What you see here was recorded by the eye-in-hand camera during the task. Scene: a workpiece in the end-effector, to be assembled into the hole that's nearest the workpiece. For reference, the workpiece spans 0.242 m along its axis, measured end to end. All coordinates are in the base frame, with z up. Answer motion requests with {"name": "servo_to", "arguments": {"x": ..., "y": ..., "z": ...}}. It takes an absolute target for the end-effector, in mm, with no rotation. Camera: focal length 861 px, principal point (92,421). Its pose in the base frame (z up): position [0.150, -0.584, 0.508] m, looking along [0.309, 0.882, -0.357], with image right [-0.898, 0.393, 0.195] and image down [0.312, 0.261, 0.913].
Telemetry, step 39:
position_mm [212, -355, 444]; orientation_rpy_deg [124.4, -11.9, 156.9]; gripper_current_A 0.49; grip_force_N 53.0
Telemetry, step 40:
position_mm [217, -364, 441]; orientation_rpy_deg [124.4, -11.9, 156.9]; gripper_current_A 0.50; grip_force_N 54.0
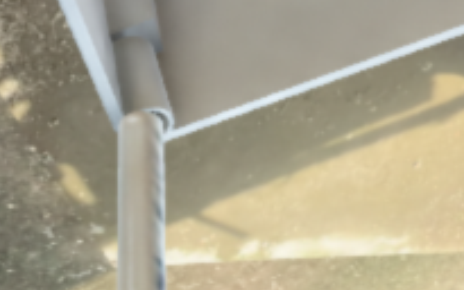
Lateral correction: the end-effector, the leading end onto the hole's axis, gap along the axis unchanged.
{"name": "servo_to", "arguments": {"x": 217, "y": -358, "z": 441}}

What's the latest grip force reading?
54.0 N
